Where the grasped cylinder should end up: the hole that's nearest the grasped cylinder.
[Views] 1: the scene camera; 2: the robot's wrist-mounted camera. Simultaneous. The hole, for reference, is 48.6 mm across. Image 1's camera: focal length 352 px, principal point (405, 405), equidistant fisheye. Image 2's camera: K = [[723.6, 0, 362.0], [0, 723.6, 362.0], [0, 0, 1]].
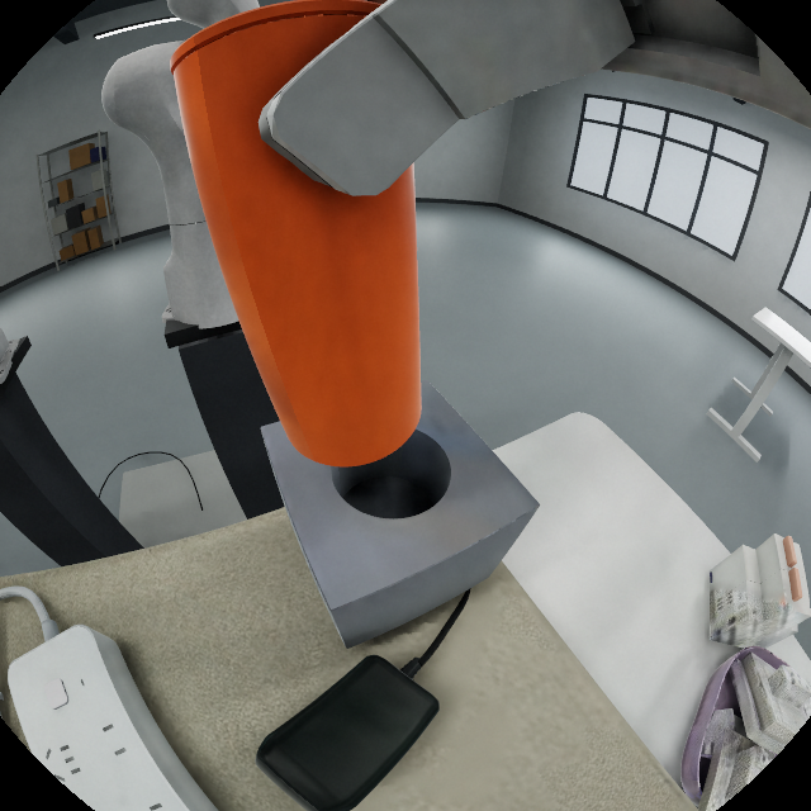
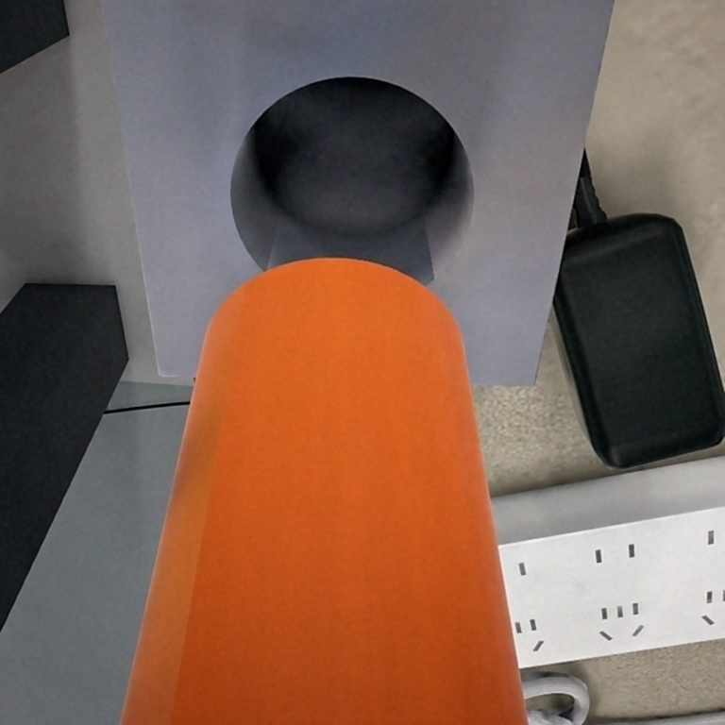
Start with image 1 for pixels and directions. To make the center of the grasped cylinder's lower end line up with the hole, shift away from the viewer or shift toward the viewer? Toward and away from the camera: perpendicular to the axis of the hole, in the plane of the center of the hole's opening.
away
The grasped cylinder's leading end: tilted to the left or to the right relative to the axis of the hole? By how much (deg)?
8 degrees right
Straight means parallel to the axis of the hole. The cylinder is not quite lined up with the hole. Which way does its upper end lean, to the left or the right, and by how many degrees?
To the left, 8°
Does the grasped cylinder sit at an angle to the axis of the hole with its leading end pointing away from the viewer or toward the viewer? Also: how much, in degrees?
5 degrees away
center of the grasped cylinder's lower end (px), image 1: (351, 410)
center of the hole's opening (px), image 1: (391, 466)
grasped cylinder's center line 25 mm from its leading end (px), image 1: (338, 349)
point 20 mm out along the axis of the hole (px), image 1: (394, 432)
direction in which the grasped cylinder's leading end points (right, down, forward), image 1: [0.05, 0.69, 0.73]
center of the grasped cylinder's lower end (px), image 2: (334, 361)
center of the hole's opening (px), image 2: (352, 203)
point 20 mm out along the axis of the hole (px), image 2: (351, 244)
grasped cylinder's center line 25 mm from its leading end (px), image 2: (332, 475)
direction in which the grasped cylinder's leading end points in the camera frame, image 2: [-0.01, -0.69, 0.73]
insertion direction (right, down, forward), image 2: [-0.01, -0.56, 0.83]
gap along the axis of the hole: 35 mm
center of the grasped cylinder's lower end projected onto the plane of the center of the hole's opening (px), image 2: (338, 271)
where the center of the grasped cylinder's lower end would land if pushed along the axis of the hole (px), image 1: (353, 474)
